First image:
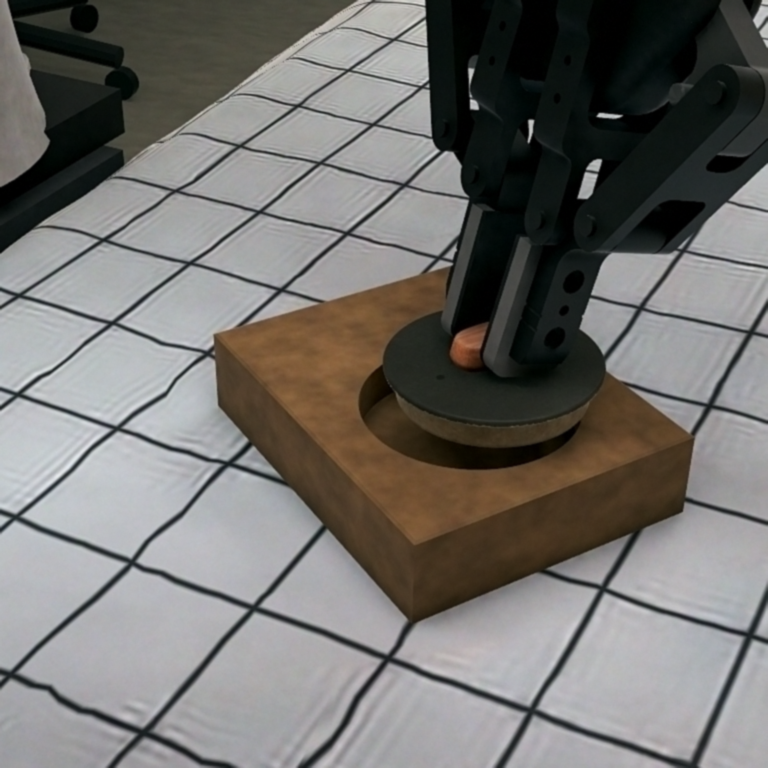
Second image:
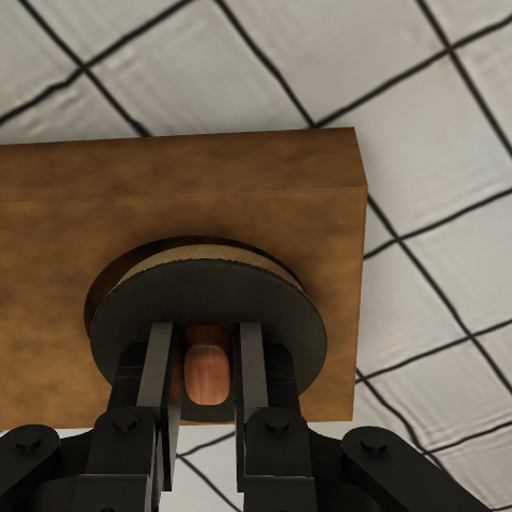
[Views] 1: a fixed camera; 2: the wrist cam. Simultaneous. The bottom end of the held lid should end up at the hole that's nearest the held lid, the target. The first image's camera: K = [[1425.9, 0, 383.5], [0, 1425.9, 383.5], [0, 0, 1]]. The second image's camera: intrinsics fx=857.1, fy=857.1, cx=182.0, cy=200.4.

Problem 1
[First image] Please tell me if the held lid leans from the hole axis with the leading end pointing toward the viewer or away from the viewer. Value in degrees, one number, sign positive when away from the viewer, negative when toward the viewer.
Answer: -1
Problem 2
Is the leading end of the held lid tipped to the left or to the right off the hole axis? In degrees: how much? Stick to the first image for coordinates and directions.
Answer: 1° right
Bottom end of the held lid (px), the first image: (492, 393)
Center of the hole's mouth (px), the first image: (470, 402)
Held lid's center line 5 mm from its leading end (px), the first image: (492, 378)
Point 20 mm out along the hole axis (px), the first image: (473, 340)
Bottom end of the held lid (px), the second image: (208, 317)
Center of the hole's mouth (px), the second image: (197, 322)
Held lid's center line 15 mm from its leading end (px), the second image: (207, 361)
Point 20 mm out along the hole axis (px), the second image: (196, 380)
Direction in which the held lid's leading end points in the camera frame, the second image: [0.05, -0.62, 0.78]
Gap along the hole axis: 3.1 mm
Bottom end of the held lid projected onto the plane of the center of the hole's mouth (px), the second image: (208, 309)
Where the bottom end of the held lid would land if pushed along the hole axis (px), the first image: (491, 403)
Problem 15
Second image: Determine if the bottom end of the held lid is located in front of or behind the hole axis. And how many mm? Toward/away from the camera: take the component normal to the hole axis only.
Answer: 5.1 mm in front
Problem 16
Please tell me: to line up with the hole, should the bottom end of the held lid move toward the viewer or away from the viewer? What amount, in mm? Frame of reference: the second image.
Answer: 5.1 mm away
